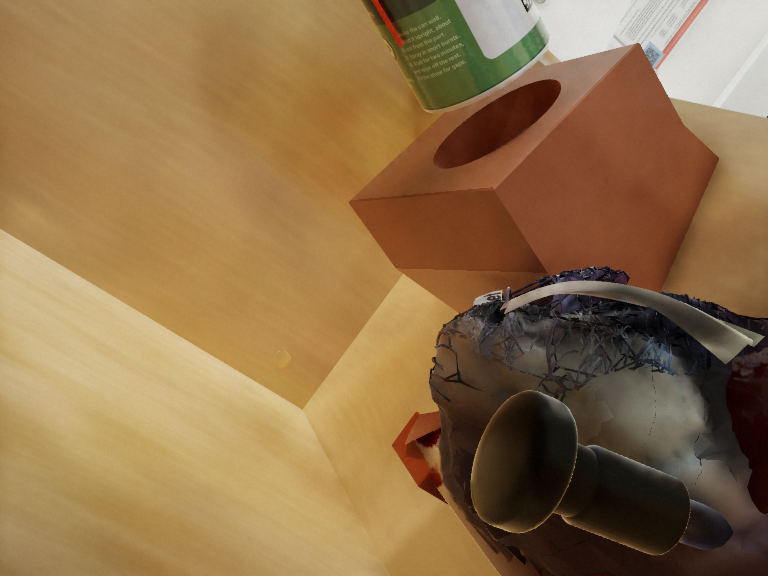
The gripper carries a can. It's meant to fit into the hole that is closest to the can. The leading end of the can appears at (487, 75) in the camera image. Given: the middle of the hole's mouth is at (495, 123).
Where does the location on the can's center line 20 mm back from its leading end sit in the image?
(466, 36)
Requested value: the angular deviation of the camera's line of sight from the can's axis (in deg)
75
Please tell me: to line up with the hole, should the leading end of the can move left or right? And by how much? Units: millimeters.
8 mm left
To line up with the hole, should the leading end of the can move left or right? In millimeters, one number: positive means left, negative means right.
8
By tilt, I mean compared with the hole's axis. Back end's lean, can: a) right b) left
a
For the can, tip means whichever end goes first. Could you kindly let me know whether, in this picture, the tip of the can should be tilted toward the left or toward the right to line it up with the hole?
The tip should be tilted toward the right.
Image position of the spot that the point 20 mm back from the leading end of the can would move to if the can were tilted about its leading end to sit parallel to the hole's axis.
(463, 37)
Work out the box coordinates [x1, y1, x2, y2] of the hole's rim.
[433, 79, 561, 168]
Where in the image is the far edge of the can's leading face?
(477, 60)
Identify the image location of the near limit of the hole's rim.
(507, 143)
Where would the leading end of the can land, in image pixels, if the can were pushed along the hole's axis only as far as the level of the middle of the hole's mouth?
(510, 113)
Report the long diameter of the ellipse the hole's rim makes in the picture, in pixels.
149
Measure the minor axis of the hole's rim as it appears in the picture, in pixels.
43
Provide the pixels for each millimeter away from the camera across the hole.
0.6
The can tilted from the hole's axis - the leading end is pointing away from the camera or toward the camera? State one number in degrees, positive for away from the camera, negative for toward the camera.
1
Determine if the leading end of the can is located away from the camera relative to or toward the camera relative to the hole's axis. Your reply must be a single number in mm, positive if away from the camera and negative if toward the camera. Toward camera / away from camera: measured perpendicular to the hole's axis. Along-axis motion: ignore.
1
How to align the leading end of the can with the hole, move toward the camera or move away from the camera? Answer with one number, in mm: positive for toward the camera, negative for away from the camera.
1
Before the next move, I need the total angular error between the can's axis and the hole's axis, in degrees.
3
